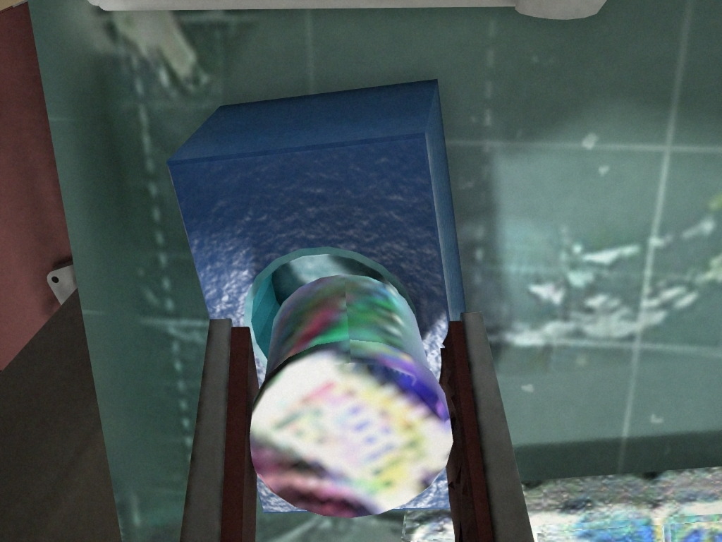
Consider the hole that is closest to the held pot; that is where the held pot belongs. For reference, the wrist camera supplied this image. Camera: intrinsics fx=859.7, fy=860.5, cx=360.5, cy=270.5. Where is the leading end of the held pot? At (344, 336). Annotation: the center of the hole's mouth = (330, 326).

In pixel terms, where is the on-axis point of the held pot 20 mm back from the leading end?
(348, 404)

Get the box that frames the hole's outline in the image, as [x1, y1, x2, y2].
[251, 253, 411, 393]

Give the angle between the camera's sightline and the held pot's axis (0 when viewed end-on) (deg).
35.4 degrees

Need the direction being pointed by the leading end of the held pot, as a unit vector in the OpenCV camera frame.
[-0.05, -0.51, 0.86]

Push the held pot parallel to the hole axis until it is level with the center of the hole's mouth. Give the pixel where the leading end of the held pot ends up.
(347, 326)

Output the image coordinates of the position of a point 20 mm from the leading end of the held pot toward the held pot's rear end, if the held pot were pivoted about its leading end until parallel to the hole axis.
(326, 398)

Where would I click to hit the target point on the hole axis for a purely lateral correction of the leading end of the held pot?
(326, 337)

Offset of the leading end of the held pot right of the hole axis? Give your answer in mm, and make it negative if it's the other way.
3

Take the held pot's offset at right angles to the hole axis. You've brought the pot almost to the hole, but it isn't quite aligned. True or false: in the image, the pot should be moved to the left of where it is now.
True

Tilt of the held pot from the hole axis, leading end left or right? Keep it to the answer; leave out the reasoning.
Left

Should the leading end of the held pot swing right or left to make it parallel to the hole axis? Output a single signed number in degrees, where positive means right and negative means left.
11.5

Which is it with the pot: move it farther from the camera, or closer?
Move it farther from the camera, 1 mm.

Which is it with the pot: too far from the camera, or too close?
Too close to the camera, 1 mm.
